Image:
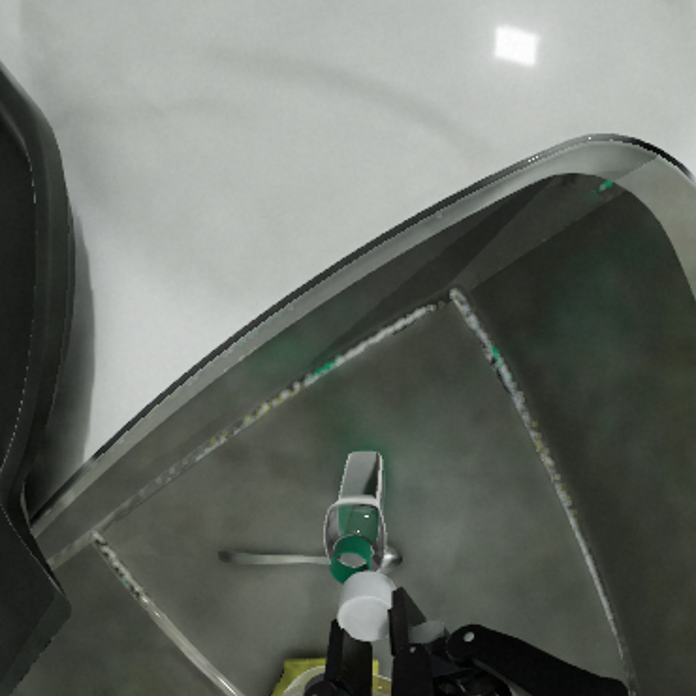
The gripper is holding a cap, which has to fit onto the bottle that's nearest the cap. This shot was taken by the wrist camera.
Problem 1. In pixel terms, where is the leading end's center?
[369, 593]
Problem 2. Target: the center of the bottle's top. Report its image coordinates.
[350, 568]
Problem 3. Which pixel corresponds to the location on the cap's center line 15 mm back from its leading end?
[367, 615]
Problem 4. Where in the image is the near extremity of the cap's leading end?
[372, 571]
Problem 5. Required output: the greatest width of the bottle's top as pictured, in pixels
41 px
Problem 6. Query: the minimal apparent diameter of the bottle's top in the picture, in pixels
33 px
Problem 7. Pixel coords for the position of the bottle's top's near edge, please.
[352, 551]
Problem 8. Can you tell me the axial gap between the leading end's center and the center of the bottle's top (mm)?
28.6 mm
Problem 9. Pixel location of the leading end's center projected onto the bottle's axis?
[343, 604]
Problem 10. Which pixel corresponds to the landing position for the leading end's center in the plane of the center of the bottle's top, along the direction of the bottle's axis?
[372, 558]
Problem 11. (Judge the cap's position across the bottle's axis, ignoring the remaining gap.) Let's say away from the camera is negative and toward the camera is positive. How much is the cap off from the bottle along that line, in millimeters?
+8.0 mm
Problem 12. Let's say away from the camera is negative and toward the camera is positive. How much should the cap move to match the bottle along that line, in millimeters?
-8.0 mm
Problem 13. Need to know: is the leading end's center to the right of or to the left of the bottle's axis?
right
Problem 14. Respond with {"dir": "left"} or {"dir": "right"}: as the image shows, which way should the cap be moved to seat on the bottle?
{"dir": "left"}
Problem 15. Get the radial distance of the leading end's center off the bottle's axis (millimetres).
13.0 mm
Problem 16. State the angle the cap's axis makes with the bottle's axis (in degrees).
1 degree
